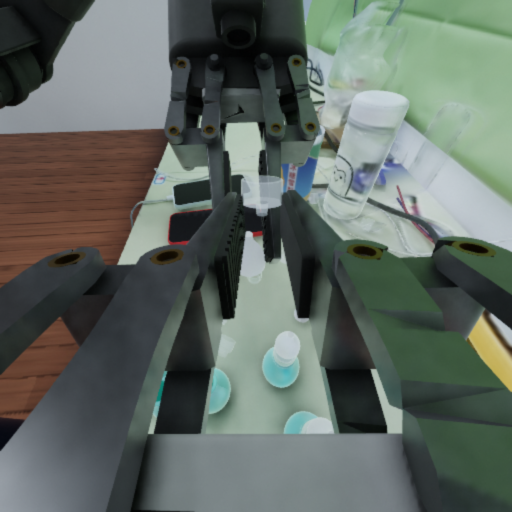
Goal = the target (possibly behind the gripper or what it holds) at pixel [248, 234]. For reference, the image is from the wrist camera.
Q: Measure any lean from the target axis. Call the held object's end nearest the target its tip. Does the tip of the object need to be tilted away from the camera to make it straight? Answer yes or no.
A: yes

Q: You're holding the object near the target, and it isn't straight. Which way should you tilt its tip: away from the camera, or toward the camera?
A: away

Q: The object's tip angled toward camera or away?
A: toward

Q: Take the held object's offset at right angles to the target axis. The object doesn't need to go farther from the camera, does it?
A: No, it doesn't.

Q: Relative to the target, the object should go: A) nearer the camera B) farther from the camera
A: A

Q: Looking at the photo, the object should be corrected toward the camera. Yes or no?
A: Yes

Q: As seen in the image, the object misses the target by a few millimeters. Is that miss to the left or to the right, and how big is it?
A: To the right, 7.0 mm

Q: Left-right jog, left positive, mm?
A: 7.0 mm

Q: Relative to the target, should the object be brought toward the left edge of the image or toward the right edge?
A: It should be brought toward the left edge.
